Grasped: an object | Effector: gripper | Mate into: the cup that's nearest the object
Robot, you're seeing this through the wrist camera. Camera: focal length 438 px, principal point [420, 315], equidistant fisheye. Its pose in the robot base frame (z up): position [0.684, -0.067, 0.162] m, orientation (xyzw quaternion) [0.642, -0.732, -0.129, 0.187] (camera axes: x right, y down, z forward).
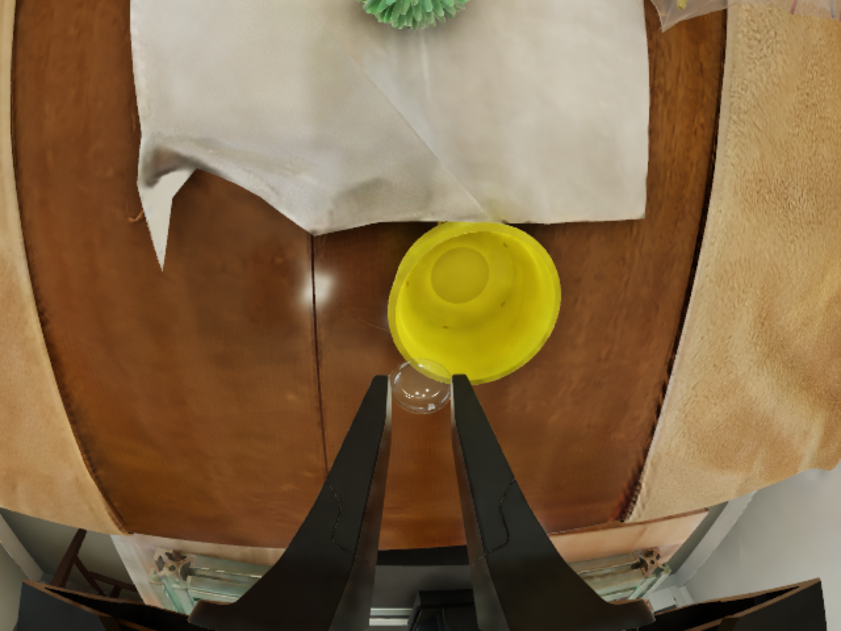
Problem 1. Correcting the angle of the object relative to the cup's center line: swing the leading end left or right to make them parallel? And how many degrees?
left, 3 deg
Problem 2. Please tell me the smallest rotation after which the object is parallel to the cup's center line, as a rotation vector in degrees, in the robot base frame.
[3, 0, 0]
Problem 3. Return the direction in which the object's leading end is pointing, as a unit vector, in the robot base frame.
[0.00, -0.06, -1.00]
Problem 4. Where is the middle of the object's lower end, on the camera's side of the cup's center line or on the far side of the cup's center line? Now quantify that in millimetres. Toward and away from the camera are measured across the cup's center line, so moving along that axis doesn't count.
far side, 4.7 mm
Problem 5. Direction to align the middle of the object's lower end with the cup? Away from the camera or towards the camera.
towards
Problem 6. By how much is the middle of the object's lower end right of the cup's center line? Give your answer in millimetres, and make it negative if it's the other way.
-24.2
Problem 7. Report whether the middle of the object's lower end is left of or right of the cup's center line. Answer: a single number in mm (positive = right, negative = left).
-24.2
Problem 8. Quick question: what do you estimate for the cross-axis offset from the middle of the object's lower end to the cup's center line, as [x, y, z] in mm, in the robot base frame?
[9.8, -22.7, 0.0]
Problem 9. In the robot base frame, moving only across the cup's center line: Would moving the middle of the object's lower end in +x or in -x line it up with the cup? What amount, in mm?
+x, 9.8 mm
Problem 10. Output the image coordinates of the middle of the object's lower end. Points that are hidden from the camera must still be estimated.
[420, 381]
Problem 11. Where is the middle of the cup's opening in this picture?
[478, 311]
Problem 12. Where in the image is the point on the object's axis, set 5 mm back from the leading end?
[421, 391]
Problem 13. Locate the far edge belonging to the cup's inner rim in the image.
[497, 375]
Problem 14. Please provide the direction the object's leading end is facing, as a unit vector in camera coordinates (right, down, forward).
[-0.05, -0.43, 0.90]
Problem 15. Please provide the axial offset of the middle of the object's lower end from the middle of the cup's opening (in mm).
20.5 mm
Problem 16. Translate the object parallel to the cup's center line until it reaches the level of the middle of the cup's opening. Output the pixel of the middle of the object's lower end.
[413, 347]
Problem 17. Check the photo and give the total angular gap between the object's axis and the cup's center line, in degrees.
3 deg
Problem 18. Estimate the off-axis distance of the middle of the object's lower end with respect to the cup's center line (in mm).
24.7 mm
